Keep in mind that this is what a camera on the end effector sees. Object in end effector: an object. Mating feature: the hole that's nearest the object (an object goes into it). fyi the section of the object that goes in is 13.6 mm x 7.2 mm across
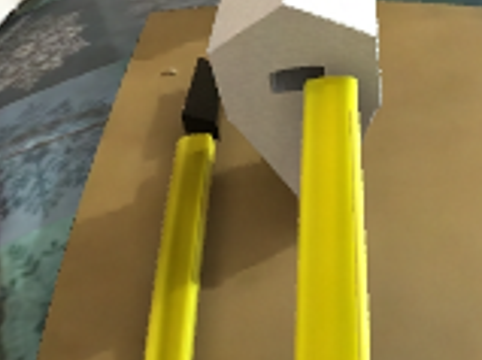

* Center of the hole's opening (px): [297, 79]
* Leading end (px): [330, 86]
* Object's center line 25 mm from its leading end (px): [330, 151]
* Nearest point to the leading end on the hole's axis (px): [297, 85]
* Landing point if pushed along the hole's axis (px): [330, 80]
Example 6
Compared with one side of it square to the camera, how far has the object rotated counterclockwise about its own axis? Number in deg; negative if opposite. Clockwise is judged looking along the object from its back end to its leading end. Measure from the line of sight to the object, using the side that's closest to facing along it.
6.3
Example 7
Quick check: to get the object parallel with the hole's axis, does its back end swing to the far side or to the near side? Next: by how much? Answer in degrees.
3.0 degrees to the near side
